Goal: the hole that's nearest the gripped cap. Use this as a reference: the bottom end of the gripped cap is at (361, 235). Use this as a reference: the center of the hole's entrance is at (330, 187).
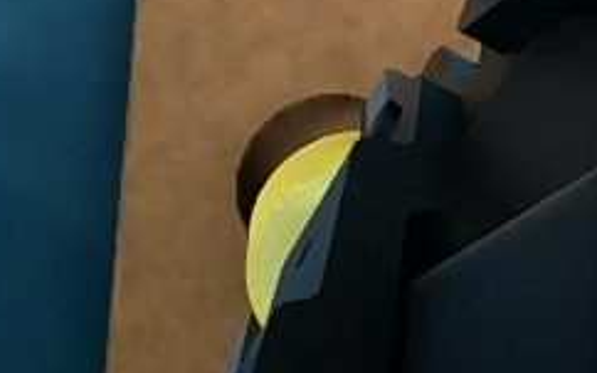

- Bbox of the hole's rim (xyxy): [235, 93, 422, 278]
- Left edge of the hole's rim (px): (235, 191)
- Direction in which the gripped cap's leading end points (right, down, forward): [-0.02, -0.25, 0.97]
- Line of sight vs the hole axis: 19°
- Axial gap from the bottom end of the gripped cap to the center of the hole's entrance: 35.2 mm
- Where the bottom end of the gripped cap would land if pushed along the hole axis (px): (315, 166)
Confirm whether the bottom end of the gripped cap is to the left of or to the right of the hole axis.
Left
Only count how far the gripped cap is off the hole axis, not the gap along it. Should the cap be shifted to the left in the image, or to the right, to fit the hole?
It should be shifted to the right.
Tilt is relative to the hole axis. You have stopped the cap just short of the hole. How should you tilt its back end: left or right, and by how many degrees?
Right, 9°
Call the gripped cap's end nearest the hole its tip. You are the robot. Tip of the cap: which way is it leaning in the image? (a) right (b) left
a
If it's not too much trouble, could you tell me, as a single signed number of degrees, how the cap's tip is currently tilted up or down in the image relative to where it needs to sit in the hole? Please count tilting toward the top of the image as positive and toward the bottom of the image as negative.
+4°
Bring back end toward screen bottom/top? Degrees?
Toward screen top, 4°
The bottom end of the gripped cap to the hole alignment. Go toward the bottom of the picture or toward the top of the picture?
Down
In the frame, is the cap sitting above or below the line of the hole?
Above
